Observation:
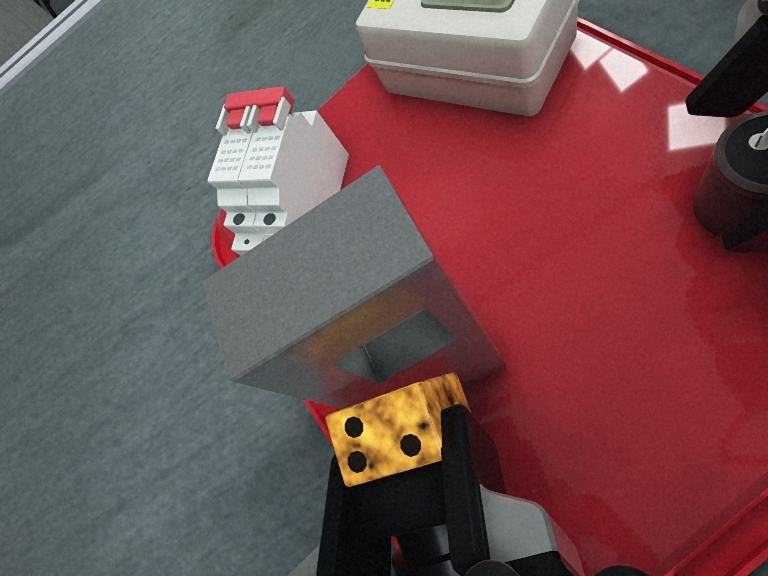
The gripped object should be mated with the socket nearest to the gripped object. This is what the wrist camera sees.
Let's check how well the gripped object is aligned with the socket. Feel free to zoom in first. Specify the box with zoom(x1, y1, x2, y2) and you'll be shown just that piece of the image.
zoom(210, 206, 580, 576)
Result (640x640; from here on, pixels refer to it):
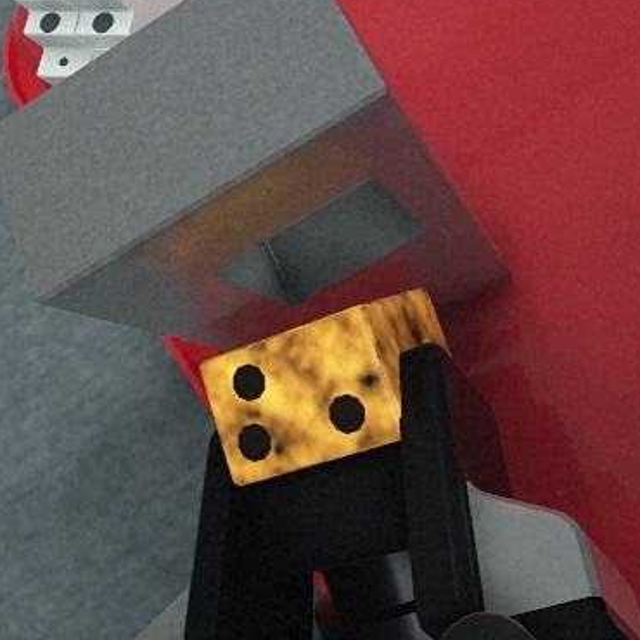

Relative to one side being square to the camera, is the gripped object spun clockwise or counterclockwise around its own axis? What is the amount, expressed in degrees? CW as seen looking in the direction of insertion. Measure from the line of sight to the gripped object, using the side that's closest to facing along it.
24 degrees counterclockwise

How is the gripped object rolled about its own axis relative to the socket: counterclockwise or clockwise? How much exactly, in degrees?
9 degrees counterclockwise

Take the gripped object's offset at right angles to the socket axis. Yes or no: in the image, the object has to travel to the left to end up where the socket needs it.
No

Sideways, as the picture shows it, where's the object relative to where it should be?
Too far left

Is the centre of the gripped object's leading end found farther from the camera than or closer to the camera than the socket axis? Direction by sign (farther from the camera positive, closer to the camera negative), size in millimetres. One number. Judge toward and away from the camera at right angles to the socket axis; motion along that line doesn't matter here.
1.3

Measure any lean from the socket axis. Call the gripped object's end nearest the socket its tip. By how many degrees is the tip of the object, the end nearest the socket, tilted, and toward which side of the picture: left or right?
6° to the right

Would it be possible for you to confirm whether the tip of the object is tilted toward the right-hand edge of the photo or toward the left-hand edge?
It is tilted toward the right-hand edge.

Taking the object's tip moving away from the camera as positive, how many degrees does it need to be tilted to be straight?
15°
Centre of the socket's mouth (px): [327, 249]
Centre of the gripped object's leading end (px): [319, 321]
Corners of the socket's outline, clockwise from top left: [207, 272], [372, 174], [426, 231], [292, 308]
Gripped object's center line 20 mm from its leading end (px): [362, 447]
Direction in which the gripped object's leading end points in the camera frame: [-0.32, -0.92, 0.24]
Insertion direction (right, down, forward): [-0.40, -0.79, 0.47]

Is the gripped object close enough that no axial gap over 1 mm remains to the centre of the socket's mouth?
No
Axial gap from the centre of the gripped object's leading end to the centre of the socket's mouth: 9.9 mm
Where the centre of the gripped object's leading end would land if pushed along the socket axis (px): [295, 268]
